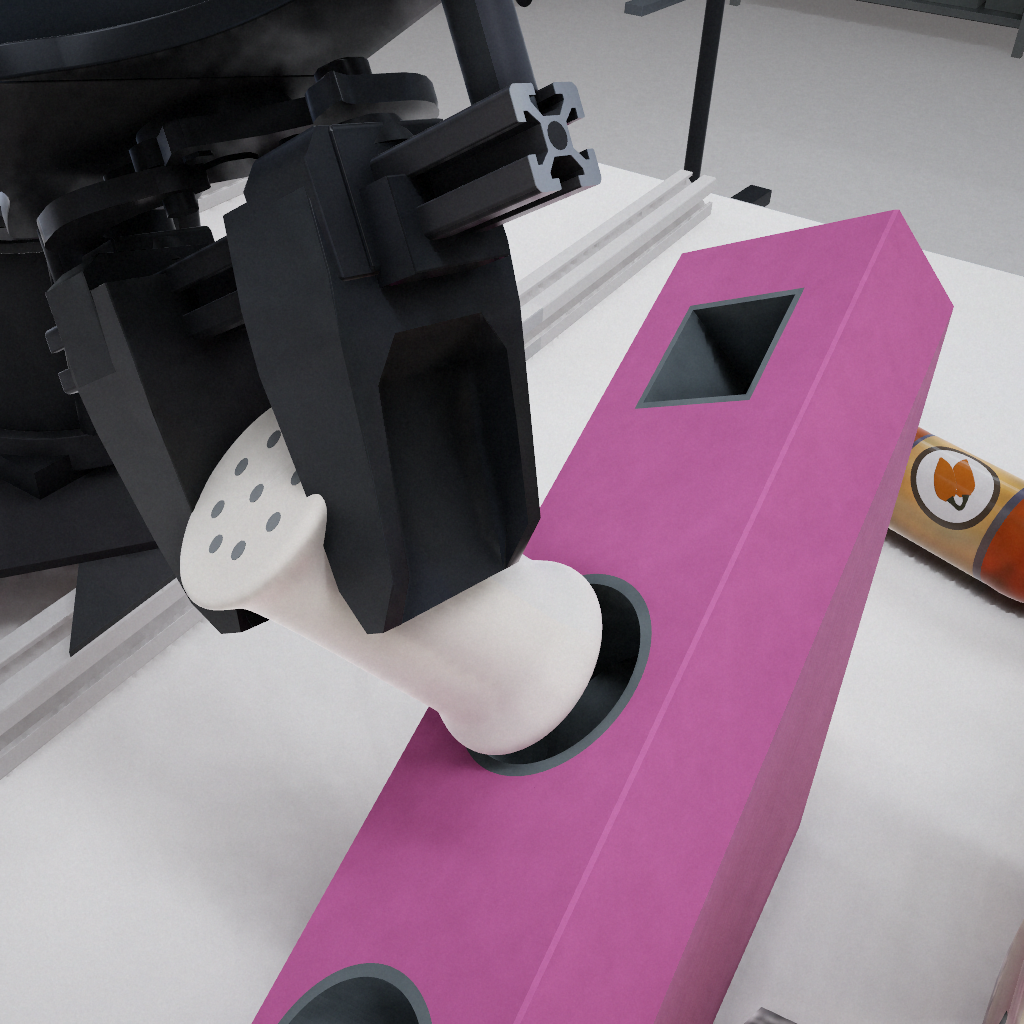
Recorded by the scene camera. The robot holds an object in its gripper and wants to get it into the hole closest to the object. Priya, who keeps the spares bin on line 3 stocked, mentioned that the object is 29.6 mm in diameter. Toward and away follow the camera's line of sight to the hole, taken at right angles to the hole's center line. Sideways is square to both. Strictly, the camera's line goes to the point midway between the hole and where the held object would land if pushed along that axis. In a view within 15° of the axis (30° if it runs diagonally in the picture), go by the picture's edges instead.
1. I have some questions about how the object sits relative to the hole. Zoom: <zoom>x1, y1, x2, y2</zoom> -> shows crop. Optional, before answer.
<zoom>150, 320, 750, 920</zoom>
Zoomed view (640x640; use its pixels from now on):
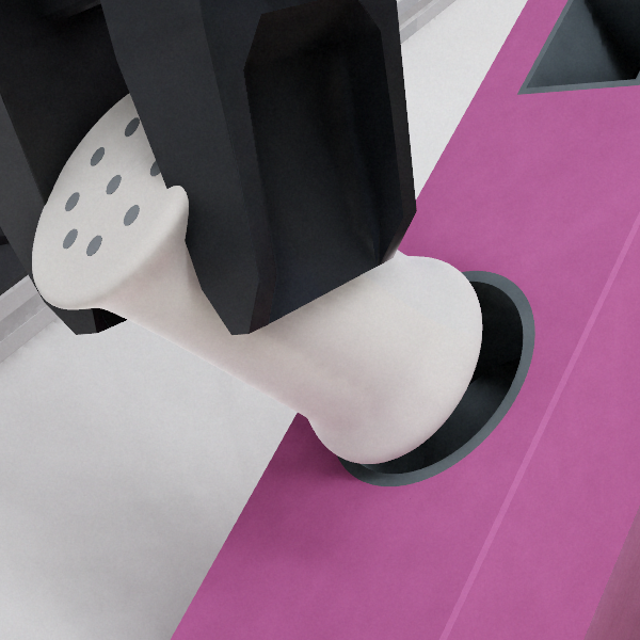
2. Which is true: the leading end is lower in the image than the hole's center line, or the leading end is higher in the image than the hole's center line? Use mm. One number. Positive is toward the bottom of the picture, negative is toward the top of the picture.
1.6
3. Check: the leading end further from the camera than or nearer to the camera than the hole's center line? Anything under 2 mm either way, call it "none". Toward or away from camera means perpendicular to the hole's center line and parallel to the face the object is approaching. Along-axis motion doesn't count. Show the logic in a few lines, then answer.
Leading end at (397, 361), hole at (428, 373)
Gap along the axis ≈ 4.2 mm
Pushed straight in, it lands at (415, 377)
Its miss has a component of 6.5 px further from the camera
Scale that way ≈ 4.61 px/mm
Offset = 6.5 / 4.61 = 1.4 mm
Answer: none
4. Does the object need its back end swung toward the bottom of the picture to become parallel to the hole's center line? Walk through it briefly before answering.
Leading end at (397, 361)
30 mm back along its center line: (237, 261)
If it were straight, that would be at (252, 230)
The difference has a component of 32.6 px toward the bottom of the picture
At about 8.26 px/mm, that's 32.6 / 8.26 = 3.9 mm
Its back end leans asin(3.9 / 30) = 7° that way, so its leading end points toward the top of the picture
Answer: no
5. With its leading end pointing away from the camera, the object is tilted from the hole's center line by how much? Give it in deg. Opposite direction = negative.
4
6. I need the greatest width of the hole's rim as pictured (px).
224 px
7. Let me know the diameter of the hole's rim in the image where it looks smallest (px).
141 px
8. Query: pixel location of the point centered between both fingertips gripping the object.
(236, 294)
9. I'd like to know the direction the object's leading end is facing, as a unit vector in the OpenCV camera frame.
[0.65, 0.48, 0.59]
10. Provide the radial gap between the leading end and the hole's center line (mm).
2.1 mm
